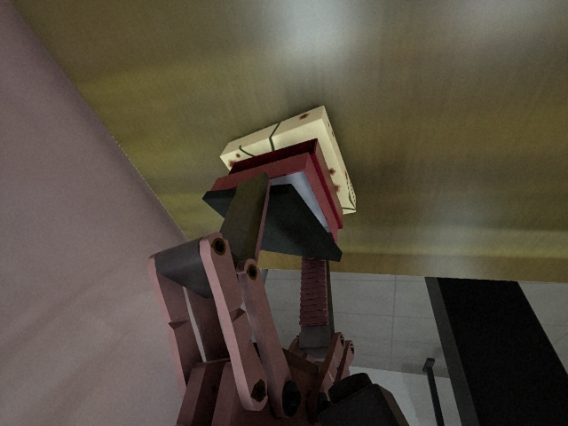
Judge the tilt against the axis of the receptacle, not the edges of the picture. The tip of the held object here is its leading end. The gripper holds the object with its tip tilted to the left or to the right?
The tip is tilted to the right.
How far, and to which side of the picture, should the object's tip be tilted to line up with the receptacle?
10° to the left
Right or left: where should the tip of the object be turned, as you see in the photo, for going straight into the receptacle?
left
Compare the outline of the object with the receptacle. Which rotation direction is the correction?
Clockwise
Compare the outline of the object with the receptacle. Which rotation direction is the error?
Counterclockwise
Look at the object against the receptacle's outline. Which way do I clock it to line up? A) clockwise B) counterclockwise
A
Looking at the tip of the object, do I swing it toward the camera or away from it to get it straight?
Away
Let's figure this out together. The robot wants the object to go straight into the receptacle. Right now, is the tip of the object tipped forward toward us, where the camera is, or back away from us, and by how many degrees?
Forward toward us, 16 degrees.
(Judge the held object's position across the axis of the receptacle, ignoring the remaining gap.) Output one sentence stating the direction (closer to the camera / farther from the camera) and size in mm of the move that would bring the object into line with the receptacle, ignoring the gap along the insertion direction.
Move it 17 mm farther from the camera.
